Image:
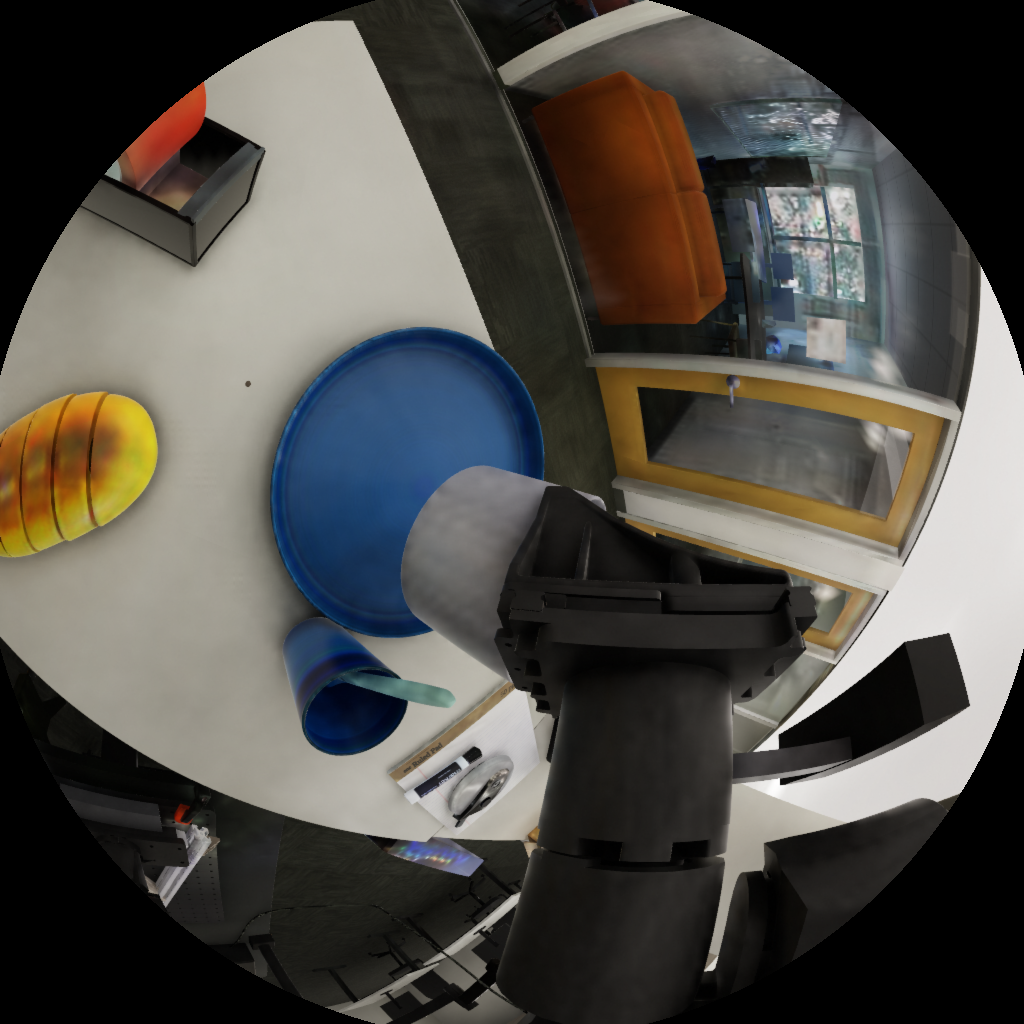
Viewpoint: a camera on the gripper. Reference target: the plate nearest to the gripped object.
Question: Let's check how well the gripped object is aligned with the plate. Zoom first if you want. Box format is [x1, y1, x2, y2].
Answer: [90, 240, 640, 790]
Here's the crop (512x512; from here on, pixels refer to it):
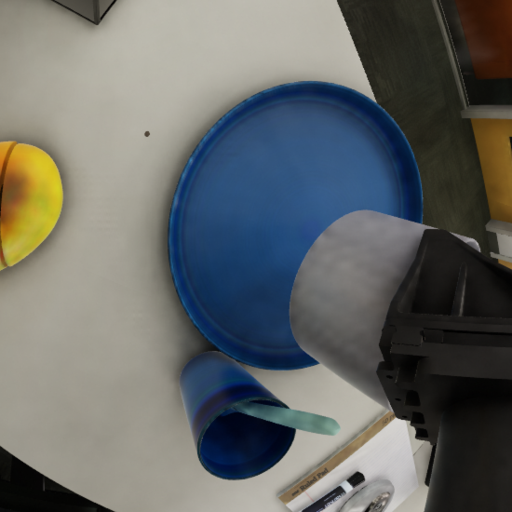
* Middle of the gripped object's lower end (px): (344, 283)
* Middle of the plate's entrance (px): (322, 235)
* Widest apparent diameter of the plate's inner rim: 289 px
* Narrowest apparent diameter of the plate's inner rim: 241 px
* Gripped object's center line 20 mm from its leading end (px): (365, 294)
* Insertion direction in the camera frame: [-0.70, -0.23, 0.67]
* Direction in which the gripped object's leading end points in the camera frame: [-0.83, -0.32, 0.46]
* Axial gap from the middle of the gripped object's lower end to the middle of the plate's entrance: 38.3 mm
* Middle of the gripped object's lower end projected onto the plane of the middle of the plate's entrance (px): (316, 269)
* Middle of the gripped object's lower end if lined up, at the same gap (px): (351, 245)
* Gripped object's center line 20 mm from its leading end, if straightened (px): (361, 292)

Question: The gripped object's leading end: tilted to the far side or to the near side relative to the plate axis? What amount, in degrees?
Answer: 14.7° to the near side

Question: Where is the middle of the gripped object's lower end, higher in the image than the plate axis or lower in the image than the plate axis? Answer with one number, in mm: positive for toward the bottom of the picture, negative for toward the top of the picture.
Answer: 27.8

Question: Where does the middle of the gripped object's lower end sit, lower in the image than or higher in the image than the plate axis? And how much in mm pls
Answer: 27.8 mm lower
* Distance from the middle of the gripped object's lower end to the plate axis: 28.9 mm
